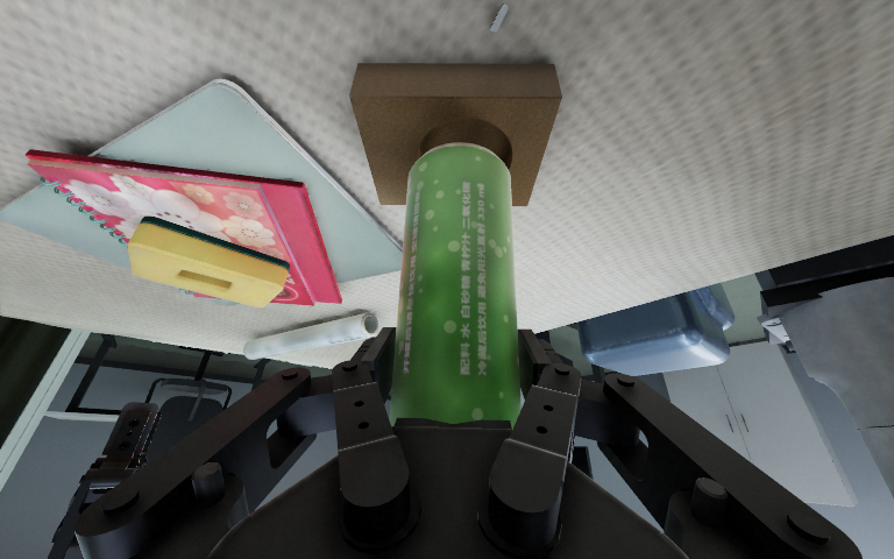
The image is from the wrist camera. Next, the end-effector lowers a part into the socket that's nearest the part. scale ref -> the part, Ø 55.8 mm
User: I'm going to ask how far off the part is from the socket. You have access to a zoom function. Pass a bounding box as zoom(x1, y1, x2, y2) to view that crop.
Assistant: zoom(250, 0, 780, 530)
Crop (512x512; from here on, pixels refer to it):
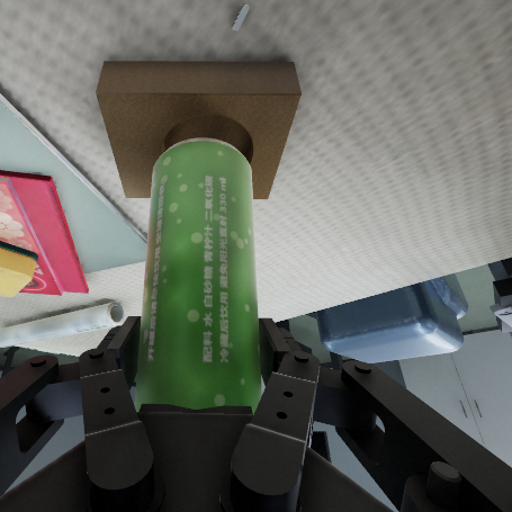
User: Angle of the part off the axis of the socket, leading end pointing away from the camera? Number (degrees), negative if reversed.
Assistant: -9
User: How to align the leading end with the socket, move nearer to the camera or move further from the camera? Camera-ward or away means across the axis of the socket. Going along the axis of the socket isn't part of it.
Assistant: Further
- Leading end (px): (202, 167)
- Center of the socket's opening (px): (207, 155)
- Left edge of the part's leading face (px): (159, 167)
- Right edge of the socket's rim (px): (253, 154)
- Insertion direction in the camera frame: [0.02, -0.88, 0.47]
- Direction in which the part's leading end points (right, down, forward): [0.03, -0.95, 0.33]
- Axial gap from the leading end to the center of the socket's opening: 18.4 mm
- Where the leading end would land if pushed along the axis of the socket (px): (202, 145)
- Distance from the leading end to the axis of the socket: 8.4 mm
